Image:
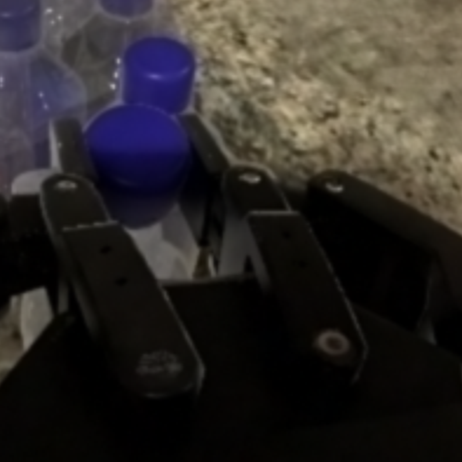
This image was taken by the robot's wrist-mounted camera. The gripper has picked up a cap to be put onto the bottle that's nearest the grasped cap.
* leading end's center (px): (127, 184)
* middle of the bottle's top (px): (123, 222)
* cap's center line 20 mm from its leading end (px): (138, 142)
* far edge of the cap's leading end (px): (132, 143)
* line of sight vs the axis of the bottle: 38°
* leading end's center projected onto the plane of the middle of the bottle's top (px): (125, 208)
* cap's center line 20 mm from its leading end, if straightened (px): (133, 132)

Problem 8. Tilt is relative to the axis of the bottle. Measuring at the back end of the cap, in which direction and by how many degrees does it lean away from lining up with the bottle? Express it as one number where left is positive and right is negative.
-5°

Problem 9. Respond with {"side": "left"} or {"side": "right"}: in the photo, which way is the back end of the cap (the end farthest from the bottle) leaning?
{"side": "right"}

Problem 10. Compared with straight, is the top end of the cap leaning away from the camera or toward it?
Toward

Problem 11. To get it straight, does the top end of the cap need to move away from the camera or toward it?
Away

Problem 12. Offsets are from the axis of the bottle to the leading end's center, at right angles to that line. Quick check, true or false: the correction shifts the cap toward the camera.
True
